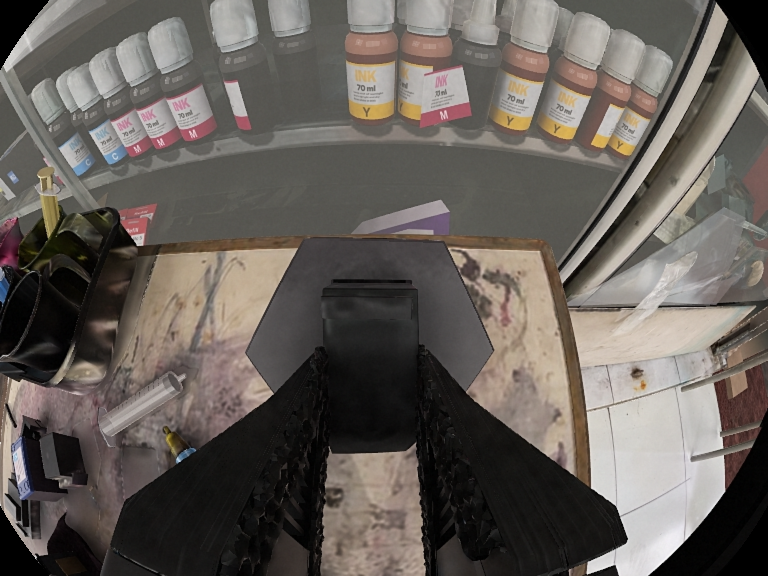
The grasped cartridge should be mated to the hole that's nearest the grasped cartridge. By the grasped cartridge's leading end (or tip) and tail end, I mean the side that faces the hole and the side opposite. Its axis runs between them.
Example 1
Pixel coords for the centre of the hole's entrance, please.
(373, 356)
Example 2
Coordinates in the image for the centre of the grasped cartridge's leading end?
(373, 360)
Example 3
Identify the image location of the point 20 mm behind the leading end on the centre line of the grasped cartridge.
(372, 381)
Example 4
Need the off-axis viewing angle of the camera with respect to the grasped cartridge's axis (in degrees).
19°
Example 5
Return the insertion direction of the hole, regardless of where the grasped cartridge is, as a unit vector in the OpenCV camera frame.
[-0.10, -0.18, 0.98]
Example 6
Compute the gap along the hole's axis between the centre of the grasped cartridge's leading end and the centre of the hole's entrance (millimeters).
4 mm
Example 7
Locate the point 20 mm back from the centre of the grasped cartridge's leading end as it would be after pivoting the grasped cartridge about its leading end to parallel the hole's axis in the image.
(378, 386)
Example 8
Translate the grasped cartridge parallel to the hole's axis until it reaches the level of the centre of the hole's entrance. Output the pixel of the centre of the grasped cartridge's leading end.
(373, 356)
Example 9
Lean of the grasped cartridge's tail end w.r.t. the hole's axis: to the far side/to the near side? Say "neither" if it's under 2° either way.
Near side
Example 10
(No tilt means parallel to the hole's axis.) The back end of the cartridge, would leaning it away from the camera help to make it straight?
Yes
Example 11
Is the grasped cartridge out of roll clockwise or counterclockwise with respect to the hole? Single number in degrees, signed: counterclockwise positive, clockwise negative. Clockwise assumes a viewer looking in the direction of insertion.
1
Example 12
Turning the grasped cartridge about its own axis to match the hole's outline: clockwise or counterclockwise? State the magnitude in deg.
Clockwise, 1°
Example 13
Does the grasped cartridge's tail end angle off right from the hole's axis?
No
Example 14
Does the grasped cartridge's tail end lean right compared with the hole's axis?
No
